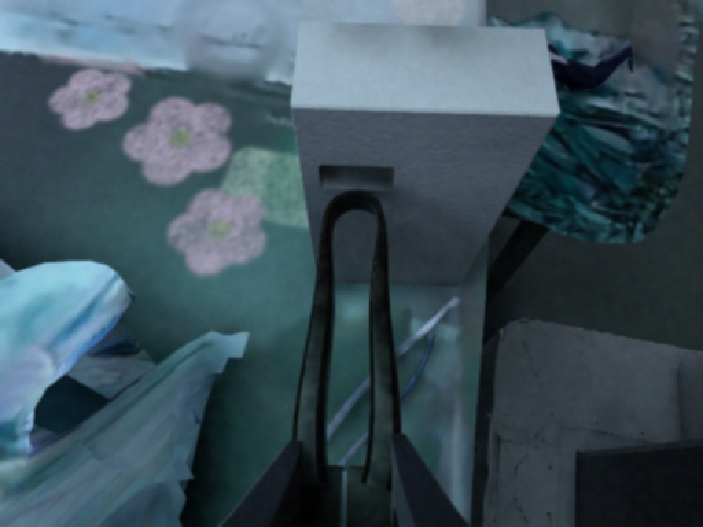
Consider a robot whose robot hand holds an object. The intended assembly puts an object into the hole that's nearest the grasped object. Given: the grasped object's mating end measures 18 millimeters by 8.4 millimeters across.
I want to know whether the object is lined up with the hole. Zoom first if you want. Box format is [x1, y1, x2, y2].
[210, 110, 560, 460]
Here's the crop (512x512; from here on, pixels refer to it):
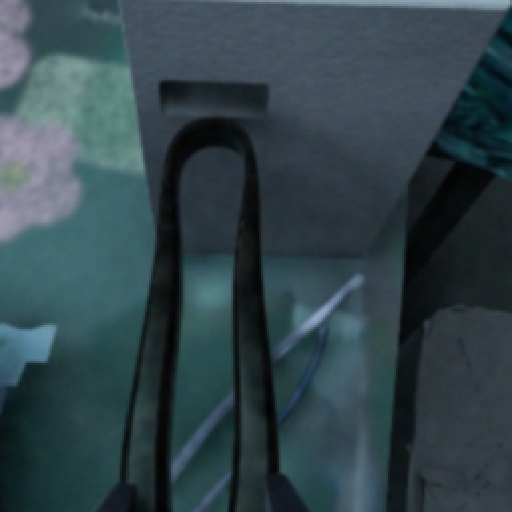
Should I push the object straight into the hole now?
Not yet. Turn the object 7 degrees clockwise, as seen from its rear end. Then slide it straight in.
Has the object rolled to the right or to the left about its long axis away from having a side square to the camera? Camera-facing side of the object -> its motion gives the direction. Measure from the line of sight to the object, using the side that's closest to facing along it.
left
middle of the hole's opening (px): [213, 100]
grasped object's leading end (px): [212, 128]
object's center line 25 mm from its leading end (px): [208, 249]
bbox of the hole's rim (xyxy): [157, 80, 271, 118]
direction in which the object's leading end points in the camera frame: [0.03, -0.91, 0.41]
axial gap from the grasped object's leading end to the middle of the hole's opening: 6.5 mm
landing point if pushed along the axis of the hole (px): [214, 99]
